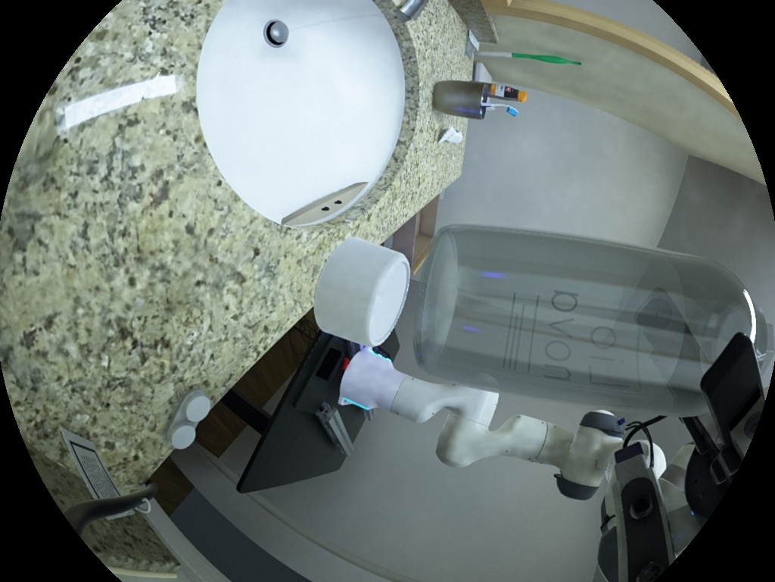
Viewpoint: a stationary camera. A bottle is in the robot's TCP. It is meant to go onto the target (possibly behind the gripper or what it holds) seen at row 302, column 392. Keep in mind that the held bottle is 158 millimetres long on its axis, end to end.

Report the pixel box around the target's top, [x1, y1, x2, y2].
[368, 256, 410, 348]
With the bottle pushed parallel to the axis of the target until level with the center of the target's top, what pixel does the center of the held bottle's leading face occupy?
(405, 288)
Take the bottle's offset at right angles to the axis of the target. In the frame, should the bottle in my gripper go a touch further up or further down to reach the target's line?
down
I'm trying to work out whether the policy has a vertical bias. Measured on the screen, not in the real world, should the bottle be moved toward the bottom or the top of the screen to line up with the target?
Bottom
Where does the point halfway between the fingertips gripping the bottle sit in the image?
(673, 315)
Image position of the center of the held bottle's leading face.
(437, 299)
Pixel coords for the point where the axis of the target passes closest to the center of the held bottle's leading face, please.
(427, 314)
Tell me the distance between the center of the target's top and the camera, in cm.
9.3 cm
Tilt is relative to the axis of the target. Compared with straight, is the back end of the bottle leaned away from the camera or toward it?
Toward the camera
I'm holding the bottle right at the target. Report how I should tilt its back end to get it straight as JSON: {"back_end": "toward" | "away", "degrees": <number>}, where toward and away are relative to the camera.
{"back_end": "away", "degrees": 5}
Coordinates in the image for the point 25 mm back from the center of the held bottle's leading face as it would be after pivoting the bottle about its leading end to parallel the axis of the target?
(502, 320)
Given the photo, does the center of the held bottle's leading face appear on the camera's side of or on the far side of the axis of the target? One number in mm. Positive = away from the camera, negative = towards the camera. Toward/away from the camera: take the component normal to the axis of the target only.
10
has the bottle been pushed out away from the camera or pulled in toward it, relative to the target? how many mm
pushed out away from the camera, 10 mm
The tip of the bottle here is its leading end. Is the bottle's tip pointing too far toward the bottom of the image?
Yes
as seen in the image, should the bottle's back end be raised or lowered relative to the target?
it should be lowered.
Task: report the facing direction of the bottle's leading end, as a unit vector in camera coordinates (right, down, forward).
[-0.90, -0.13, 0.41]
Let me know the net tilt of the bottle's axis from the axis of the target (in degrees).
11
